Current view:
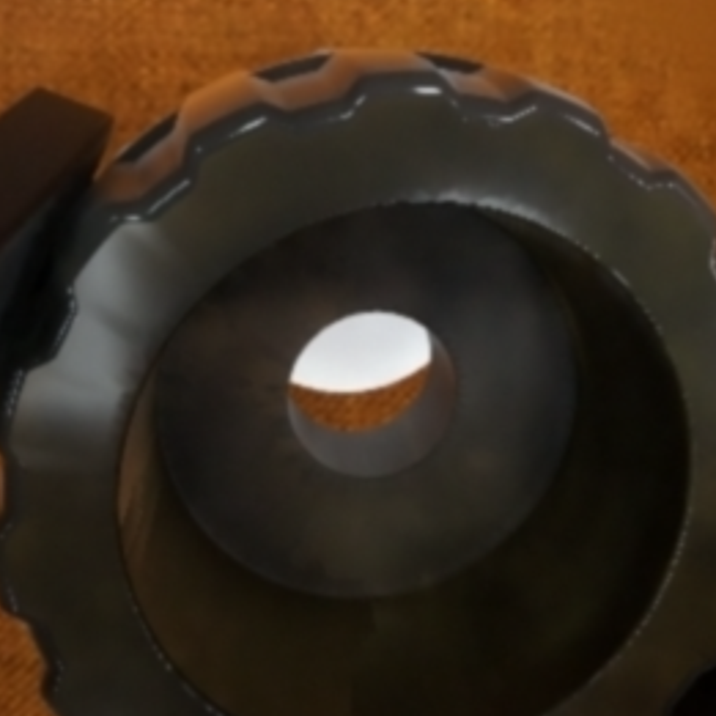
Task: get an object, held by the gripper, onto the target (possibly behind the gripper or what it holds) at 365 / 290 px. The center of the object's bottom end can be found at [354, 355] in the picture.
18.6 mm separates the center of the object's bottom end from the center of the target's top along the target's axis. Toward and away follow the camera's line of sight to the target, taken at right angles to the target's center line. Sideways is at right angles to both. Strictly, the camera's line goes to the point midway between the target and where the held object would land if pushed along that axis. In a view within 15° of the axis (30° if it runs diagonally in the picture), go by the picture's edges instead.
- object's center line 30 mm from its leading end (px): [412, 483]
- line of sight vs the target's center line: 17 deg
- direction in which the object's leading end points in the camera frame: [-0.16, -0.12, 0.98]
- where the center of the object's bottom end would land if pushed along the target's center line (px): [332, 304]
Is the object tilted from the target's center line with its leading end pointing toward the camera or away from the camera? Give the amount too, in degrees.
away, 1 deg
